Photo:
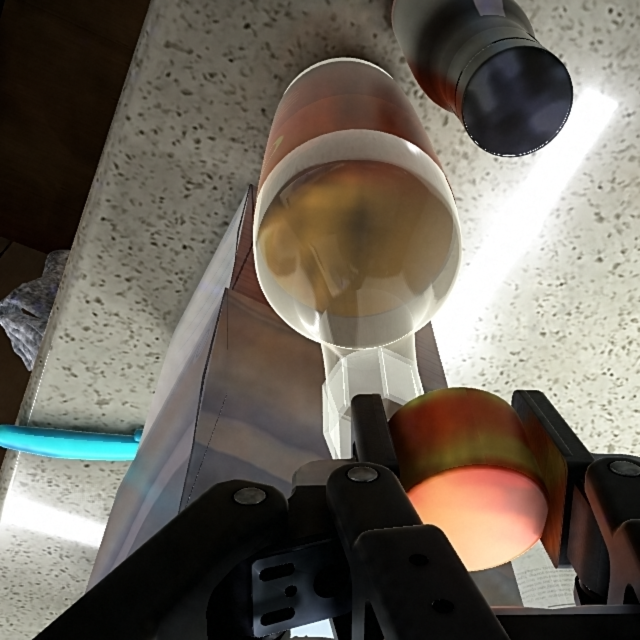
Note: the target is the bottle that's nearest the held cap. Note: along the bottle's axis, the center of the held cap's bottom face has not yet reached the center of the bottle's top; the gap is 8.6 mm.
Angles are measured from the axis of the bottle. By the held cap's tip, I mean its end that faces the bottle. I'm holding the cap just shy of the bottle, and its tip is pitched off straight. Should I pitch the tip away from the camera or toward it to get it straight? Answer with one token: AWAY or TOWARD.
AWAY
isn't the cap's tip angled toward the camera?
yes
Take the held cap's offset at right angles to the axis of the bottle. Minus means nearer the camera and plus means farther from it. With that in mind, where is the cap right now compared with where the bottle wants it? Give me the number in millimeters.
-3.6 mm
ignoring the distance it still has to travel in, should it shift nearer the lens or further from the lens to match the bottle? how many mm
further from the lens, 3.6 mm
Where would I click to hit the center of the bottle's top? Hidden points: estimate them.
[378, 437]
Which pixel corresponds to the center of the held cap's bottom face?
[450, 439]
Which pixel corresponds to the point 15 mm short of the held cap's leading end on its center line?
[463, 492]
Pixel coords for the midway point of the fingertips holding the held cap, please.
[444, 430]
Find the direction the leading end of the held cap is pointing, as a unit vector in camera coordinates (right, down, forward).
[-0.02, -0.57, 0.82]
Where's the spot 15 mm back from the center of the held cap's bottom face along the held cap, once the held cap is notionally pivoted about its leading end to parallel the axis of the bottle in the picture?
[462, 488]
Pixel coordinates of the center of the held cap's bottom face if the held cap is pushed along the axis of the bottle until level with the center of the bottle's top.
[444, 414]
